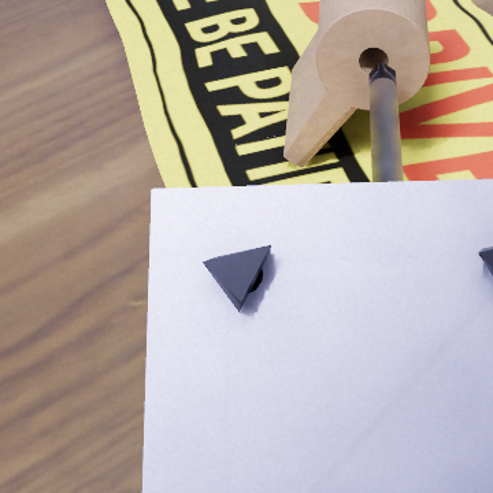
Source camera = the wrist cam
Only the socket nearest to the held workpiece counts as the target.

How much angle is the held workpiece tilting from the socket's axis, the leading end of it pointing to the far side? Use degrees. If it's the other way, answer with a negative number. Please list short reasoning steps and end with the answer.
If it were straight, the held workpiece would be seen about 26° from end-on
It's seen about 23° from end-on
Its tail end leans 26 - 23 = 3° to the near side, so its leading end points to the far side
=> 3

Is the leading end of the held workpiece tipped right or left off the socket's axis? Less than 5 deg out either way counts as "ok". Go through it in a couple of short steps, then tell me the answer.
Leading end at (381, 65)
50 mm back along its center line: (386, 165)
If it were straight, that would be at (384, 178)
The difference has a component of 1.7 px right
At about 5.17 px/mm, that's 1.7 / 5.17 = 0.3 mm
Its tail end leans asin(0.3 / 50) = 0° that way
=> ok

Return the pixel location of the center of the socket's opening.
(373, 60)

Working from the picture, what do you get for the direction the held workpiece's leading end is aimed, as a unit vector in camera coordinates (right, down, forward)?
[-0.08, -0.43, 0.90]

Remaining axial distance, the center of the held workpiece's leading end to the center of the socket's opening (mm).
2.5 mm

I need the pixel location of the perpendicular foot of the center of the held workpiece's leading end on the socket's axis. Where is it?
(373, 65)

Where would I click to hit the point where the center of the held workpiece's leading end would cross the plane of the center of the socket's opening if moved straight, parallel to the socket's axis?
(381, 60)
